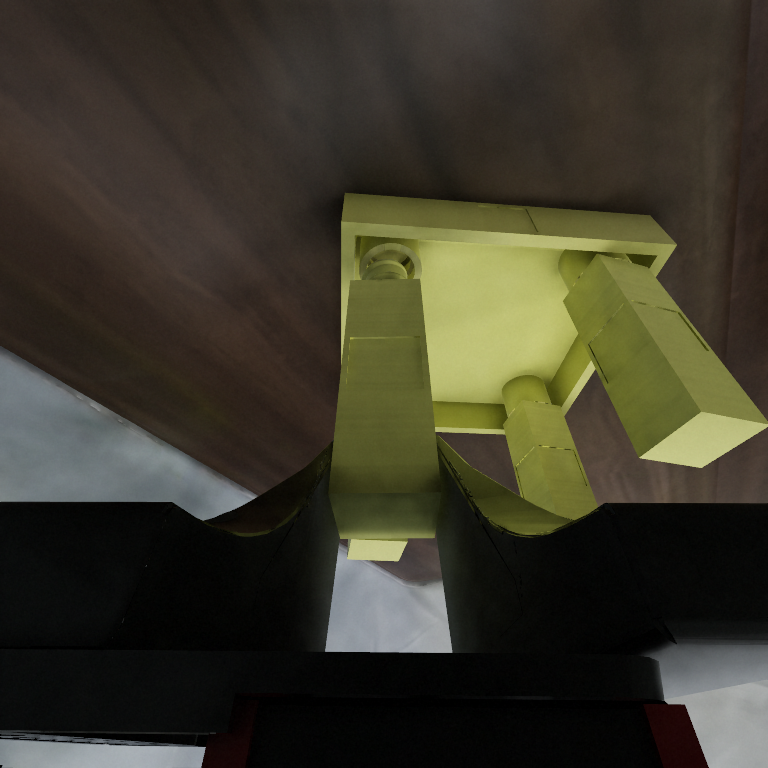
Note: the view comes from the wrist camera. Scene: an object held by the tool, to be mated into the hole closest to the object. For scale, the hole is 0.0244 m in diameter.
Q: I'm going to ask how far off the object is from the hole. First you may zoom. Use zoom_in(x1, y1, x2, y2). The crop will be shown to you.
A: zoom_in(280, 200, 500, 420)
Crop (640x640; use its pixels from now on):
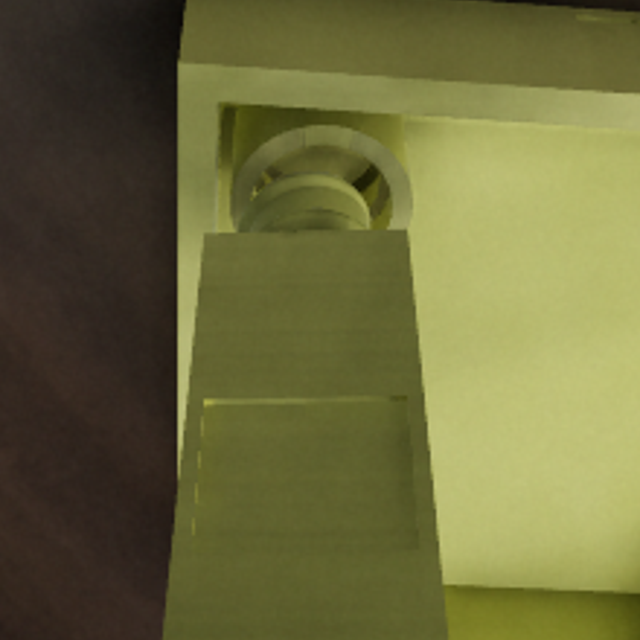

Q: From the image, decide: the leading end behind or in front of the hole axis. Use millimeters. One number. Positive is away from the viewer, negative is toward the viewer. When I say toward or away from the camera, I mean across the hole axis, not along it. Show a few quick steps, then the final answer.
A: Leading end at (309, 221), hole at (321, 209)
Gap along the axis ≈ 7.8 mm
Pushed straight in, it lands at (308, 195)
Its miss has a component of 14.3 px toward the viewer
Scale that way ≈ 5.01 px/mm
Offset = 14.3 / 5.01 = 2.9 mm
Final answer: -2.9

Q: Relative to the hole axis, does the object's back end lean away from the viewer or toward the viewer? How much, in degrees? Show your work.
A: If it were straight, the object would be seen about 34° from end-on
It's seen about 33° from end-on
Its back end leans 34 - 33 = 1° toward the viewer, so its leading end points away from the viewer
Final answer: 1° toward
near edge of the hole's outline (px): (319, 144)
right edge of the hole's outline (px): (393, 206)
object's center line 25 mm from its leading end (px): (309, 312)
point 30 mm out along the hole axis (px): (325, 316)
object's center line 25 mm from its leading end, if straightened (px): (311, 313)
